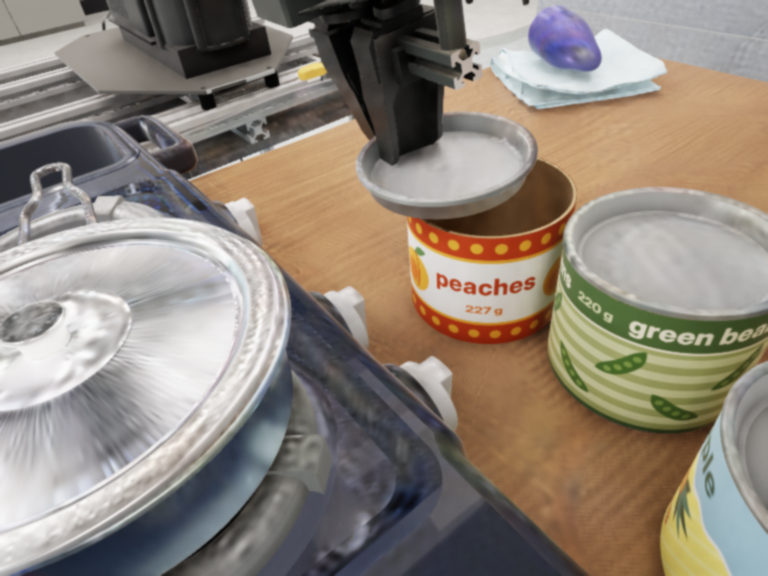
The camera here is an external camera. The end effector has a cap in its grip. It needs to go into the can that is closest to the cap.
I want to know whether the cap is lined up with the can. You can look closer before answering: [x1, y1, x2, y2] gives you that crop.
[210, 0, 670, 460]
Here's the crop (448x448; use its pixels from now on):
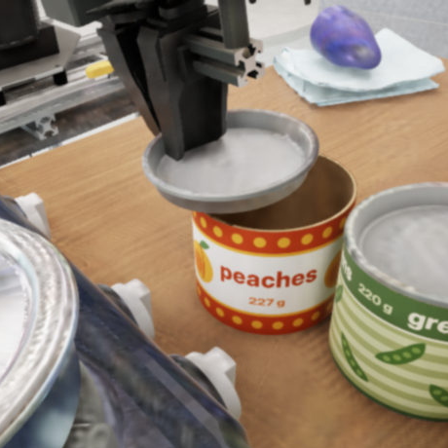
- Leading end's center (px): [229, 168]
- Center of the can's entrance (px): [271, 185]
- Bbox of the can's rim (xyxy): [193, 148, 353, 230]
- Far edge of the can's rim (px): [270, 148]
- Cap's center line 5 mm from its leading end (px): [228, 157]
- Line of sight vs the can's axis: 59°
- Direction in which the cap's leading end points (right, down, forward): [0.15, 0.73, 0.66]
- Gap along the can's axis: 9.2 mm
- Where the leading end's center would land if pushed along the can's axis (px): [230, 189]
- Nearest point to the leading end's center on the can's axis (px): [272, 164]

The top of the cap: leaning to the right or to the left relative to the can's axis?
Left

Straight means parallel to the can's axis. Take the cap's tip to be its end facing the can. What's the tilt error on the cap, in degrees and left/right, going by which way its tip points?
3° right

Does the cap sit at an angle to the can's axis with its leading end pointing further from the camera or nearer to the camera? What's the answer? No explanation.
Further

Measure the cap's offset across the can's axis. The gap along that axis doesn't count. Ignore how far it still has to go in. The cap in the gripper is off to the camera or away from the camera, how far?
To the camera, 2.9 mm.
